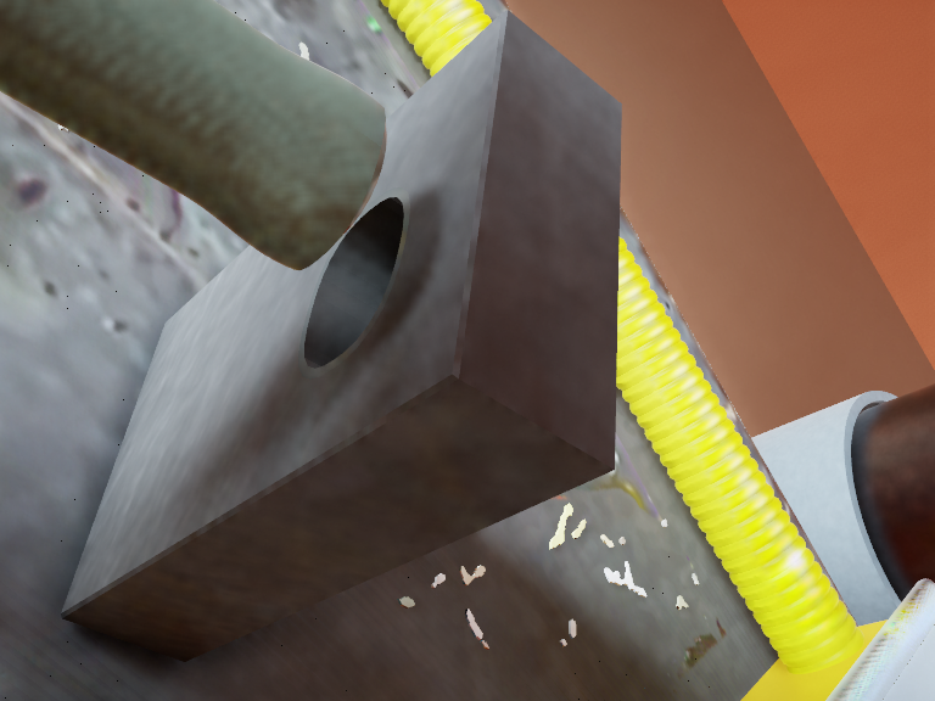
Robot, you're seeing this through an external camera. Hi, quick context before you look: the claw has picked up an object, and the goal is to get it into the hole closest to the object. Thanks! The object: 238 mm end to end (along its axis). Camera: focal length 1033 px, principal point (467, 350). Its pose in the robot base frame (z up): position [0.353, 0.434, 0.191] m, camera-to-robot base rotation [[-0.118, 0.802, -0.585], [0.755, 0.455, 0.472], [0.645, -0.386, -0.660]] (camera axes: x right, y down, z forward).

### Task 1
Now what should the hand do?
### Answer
Move the object 9.8 mm down in the image and 12.0 mm farther from the camera. Then slide it straight in.
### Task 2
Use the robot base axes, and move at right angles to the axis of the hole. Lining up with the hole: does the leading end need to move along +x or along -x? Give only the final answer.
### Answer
-x
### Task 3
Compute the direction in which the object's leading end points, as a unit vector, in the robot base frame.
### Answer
[0.00, 1.00, 0.01]
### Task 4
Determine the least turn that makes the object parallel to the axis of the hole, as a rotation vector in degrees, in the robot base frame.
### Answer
[0, 0, 0]
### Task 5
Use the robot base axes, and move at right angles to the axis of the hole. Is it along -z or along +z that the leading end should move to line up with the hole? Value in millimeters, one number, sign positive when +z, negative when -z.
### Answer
-15.5
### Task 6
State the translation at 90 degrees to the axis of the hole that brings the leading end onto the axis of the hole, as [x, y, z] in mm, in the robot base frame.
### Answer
[-1.2, 0.0, -15.5]
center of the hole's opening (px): (353, 280)
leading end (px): (346, 193)
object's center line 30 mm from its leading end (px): (138, 60)
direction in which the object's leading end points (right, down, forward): [0.76, 0.45, 0.47]
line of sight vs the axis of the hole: 69°
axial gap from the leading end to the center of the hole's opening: 11.7 mm
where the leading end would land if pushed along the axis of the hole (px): (416, 238)
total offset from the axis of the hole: 15.5 mm
